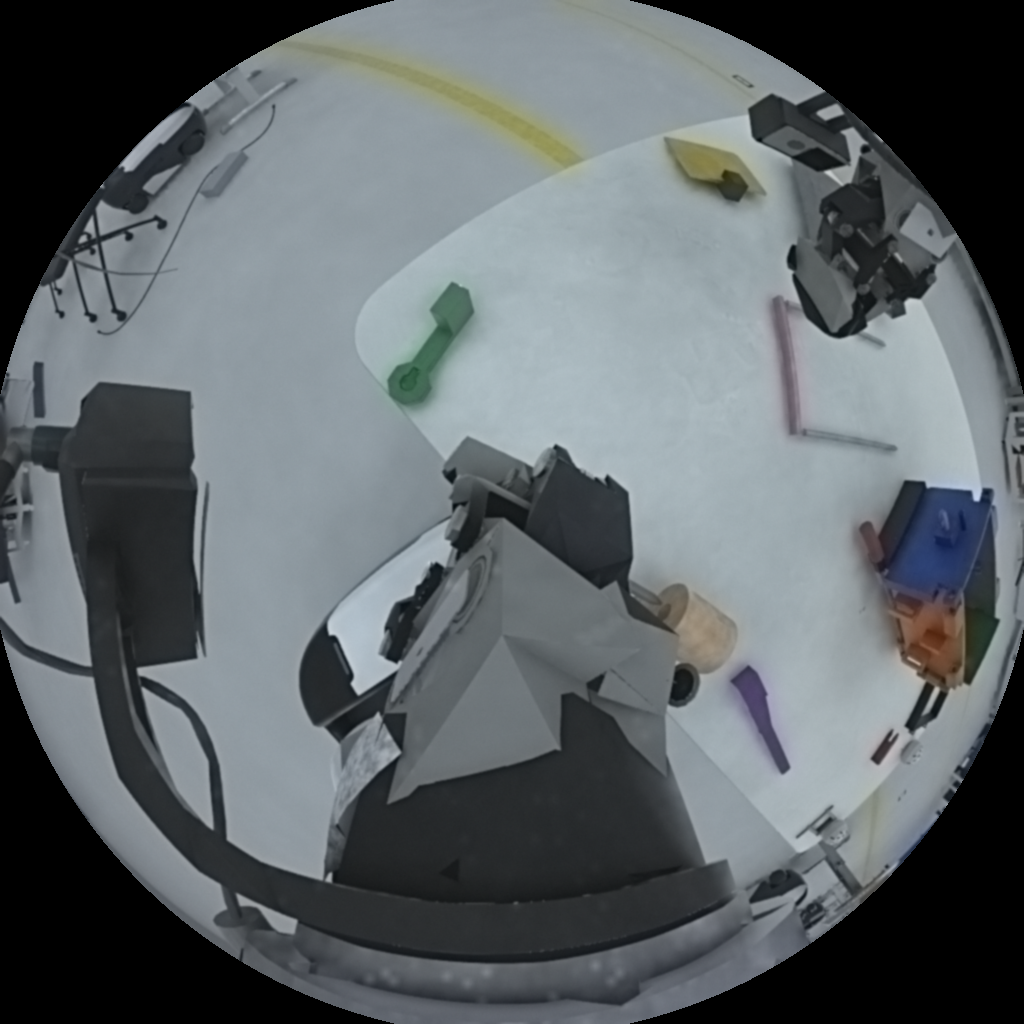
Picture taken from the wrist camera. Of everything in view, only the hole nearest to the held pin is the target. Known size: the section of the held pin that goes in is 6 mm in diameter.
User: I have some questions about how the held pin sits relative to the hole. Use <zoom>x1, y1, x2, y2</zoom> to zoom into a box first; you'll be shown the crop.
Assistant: <zoom>600, 540, 700, 640</zoom>
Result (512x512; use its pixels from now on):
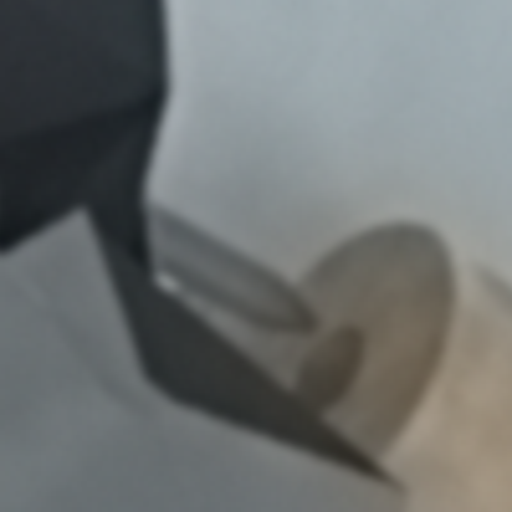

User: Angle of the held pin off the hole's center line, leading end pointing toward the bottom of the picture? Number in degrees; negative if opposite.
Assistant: -3

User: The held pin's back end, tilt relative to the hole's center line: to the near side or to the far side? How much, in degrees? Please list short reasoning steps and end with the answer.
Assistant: If it were straight, the held pin would be seen about 60° from end-on
It's seen about 53° from end-on
Its back end leans 60 - 53 = 7° to the near side, so its leading end points to the far side
Final answer: near side, 7°

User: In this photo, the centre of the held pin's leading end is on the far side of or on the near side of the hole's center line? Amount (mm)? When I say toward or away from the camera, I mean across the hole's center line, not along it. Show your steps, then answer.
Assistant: Leading end at (313, 327), hole at (328, 371)
Gap along the axis ≈ 3.3 mm
Pushed straight in, it lands at (336, 342)
Its miss has a component of 9.7 px to the far side
Scale that way ≈ 4.92 px/mm
Offset = 9.7 / 4.92 = 2.0 mm
Final answer: far side, 2.0 mm
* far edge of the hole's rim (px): (306, 357)
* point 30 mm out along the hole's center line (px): (110, 226)
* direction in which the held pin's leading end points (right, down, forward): [0.85, 0.50, 0.16]
